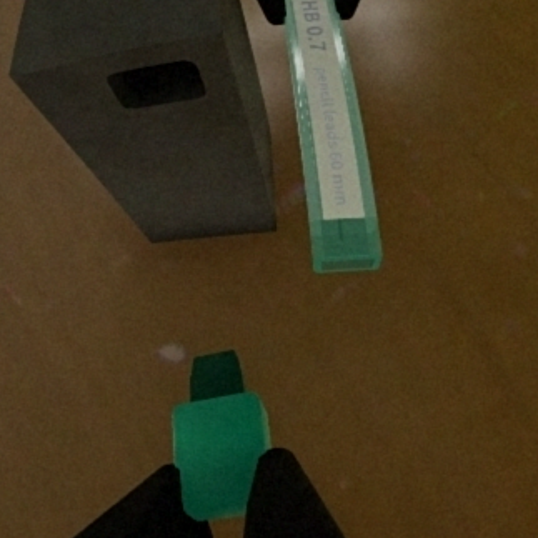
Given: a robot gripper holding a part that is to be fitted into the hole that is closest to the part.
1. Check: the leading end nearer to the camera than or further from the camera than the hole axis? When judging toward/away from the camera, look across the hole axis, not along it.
further
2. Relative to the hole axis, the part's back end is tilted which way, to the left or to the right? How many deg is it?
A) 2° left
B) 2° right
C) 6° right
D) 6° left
B
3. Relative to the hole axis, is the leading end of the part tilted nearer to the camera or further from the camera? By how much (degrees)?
19° further
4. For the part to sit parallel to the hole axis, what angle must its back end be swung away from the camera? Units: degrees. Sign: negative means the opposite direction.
19
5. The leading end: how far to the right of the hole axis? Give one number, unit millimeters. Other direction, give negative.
7.8
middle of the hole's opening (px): (157, 85)
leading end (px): (215, 357)
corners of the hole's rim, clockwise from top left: (102, 75), (194, 58), (208, 97), (124, 110)
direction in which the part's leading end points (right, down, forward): [-0.07, -0.89, 0.44]
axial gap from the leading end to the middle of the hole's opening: 39.6 mm
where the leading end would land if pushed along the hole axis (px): (210, 93)
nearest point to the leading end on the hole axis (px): (151, 355)
